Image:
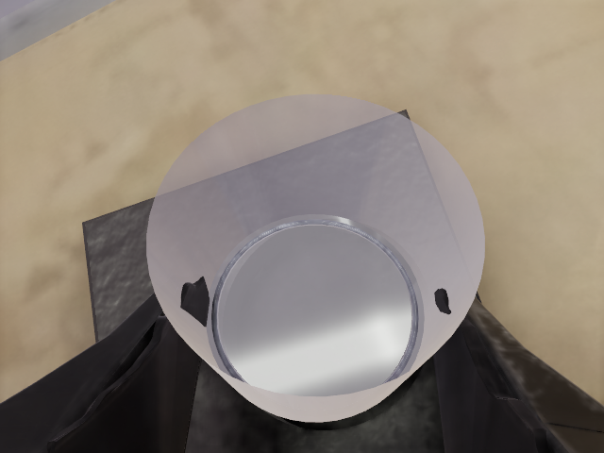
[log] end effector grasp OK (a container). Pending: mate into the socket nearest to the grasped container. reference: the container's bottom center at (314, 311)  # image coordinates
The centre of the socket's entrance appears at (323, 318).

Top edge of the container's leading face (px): (313, 216)
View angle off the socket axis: 17 deg
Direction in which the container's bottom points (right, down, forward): [0.02, 0.46, 0.89]
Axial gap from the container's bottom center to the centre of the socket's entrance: 10.1 mm
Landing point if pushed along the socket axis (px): (322, 320)
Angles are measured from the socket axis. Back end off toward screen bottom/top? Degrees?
Toward screen top, 6°
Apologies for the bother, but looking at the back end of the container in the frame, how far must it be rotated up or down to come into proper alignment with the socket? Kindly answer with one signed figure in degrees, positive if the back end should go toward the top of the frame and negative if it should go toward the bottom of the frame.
-6°
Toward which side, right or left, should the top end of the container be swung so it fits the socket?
left
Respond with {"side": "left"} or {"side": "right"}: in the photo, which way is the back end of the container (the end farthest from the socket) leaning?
{"side": "right"}
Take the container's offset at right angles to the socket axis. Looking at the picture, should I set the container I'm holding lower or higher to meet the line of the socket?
higher
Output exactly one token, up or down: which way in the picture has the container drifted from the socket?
down
